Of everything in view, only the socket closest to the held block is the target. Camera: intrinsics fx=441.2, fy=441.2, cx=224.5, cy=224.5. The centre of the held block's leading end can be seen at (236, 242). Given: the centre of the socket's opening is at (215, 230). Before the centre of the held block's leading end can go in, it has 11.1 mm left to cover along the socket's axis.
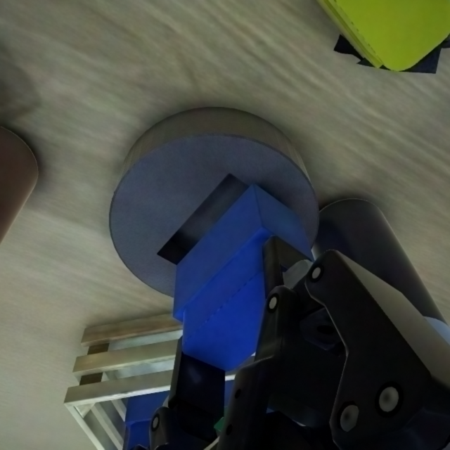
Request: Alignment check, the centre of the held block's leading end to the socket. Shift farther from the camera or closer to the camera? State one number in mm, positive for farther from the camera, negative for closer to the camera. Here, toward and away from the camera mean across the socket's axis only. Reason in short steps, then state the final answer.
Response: Leading end at (236, 242), socket at (215, 230)
Gap along the axis ≈ 11.1 mm
Pushed straight in, it lands at (234, 229)
Its miss has a component of 0.3 px closer to the camera
Scale that way ≈ 1.5 px/mm
Offset = 0.3 / 1.5 = 0.2 mm
=> 0.2
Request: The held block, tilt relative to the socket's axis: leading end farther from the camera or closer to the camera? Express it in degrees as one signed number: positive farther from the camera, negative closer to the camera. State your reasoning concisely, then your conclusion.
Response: Leading end at (236, 242)
50 mm back along its center line: (243, 310)
If it were straight, that would be at (243, 315)
The difference has a component of 4.5 px closer to the camera
At about 1.64 px/mm, that's 4.5 / 1.64 = 2.7 mm
Its tail end leans asin(2.7 / 50) = 3° that way, so its leading end points farther from the camera
=> 3
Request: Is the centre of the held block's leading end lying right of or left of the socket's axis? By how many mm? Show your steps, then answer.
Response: Leading end at (236, 242), socket at (215, 230)
Gap along the axis ≈ 11.1 mm
Pushed straight in, it lands at (234, 229)
Its miss has a component of 19.5 px right
Scale that way ≈ 1.87 px/mm
Offset = 19.5 / 1.87 = 10.4 mm
=> right, 10.4 mm
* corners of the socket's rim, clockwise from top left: (229, 172), (278, 206), (203, 279), (156, 254)
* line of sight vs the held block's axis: 35°
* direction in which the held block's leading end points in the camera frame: [-0.05, -0.54, 0.84]
